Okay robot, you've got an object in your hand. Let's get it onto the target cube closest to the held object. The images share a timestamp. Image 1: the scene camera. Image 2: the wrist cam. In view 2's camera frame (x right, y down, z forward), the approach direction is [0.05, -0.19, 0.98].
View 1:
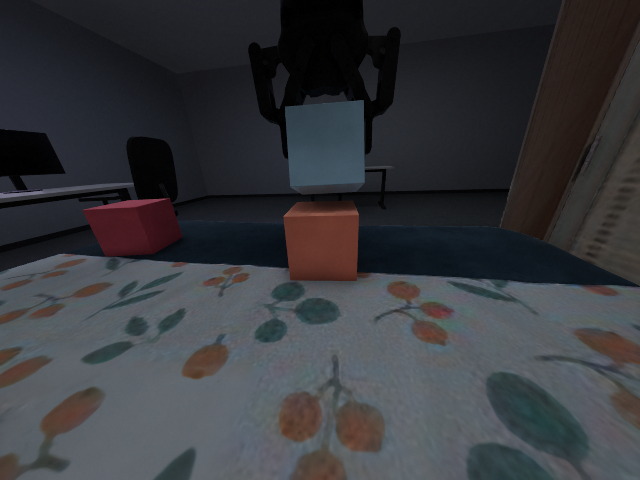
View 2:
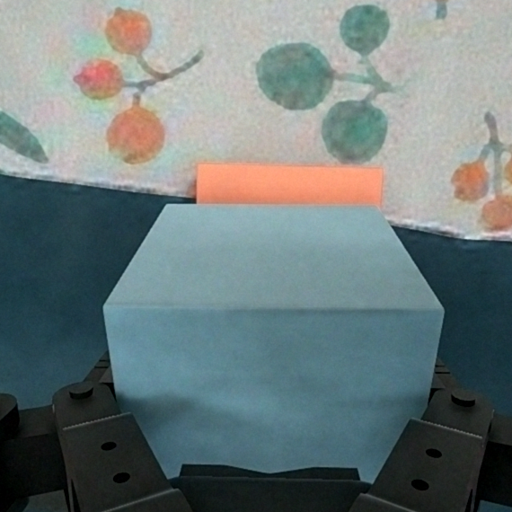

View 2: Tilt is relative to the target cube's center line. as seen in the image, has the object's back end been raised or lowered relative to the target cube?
it's been lowered.

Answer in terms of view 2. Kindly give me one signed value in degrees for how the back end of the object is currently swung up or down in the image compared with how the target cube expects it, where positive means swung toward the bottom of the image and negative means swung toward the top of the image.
+14°

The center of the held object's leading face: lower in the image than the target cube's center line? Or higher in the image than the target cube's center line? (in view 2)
lower

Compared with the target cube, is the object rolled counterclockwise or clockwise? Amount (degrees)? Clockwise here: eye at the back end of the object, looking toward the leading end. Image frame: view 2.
1° counterclockwise

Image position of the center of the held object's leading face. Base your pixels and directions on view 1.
(328, 189)

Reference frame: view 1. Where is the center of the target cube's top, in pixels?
(322, 207)

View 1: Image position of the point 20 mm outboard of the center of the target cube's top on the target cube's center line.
(322, 188)

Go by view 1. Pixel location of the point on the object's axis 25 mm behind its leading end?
(327, 166)

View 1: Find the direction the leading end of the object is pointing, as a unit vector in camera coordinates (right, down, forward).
[0.04, 0.99, 0.13]

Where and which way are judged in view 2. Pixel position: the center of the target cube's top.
(286, 257)

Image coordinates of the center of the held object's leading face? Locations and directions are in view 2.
(270, 297)

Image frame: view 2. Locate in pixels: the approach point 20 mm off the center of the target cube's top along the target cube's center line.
(287, 266)

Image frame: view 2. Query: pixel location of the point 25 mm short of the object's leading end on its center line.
(269, 336)

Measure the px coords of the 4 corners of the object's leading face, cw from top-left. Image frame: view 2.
(165, 203), (377, 204), (359, 379), (179, 376)

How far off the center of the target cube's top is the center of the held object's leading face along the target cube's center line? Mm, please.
16.2 mm

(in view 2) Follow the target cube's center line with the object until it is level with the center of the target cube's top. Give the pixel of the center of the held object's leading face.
(270, 287)

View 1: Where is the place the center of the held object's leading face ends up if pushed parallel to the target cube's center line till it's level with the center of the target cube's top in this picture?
(328, 204)
